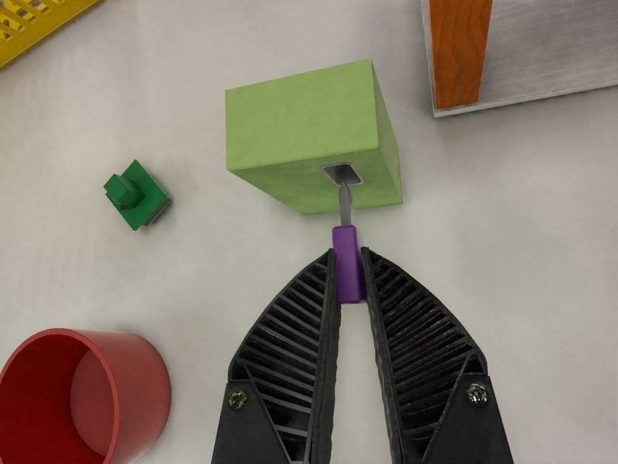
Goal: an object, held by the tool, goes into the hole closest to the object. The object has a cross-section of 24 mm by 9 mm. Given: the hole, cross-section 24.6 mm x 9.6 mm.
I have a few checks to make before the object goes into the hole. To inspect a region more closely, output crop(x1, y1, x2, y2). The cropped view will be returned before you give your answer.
crop(240, 140, 440, 340)
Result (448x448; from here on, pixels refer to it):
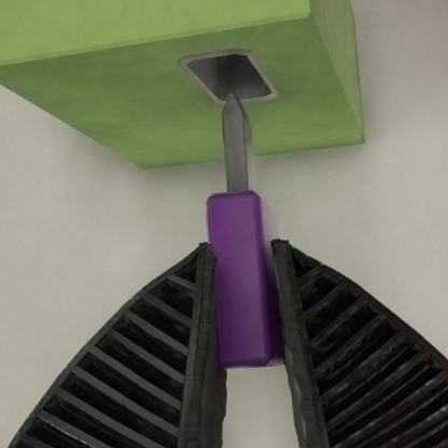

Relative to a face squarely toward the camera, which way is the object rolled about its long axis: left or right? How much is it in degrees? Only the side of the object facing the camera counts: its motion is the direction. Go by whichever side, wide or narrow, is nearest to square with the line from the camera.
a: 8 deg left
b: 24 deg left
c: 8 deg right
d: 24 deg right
a

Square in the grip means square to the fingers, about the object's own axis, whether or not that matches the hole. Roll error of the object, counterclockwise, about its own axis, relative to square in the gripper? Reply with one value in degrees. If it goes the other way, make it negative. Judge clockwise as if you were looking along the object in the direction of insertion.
6

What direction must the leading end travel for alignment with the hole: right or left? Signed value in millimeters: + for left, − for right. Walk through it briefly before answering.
Leading end at (235, 98), hole at (231, 79)
Gap along the axis ≈ 1.6 mm
Pushed straight in, it lands at (234, 89)
Its miss has a component of 2.1 px right
Scale that way ≈ 6.02 px/mm
Offset = 2.1 / 6.02 = 0.3 mm
Answer: 0.3

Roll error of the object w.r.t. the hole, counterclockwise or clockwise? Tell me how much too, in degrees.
clockwise, 3 deg

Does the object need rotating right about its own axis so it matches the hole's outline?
no

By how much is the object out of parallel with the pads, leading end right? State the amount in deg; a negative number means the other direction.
-1

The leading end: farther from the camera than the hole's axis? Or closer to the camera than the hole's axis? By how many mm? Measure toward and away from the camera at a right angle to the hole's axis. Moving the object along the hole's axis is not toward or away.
farther, 5.6 mm

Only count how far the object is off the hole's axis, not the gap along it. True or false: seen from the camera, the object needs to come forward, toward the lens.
True
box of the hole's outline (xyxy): [183, 52, 274, 102]
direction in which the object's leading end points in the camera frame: [-0.06, -0.98, 0.17]
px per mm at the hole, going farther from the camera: 1.8
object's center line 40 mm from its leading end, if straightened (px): (251, 336)
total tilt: 0 deg
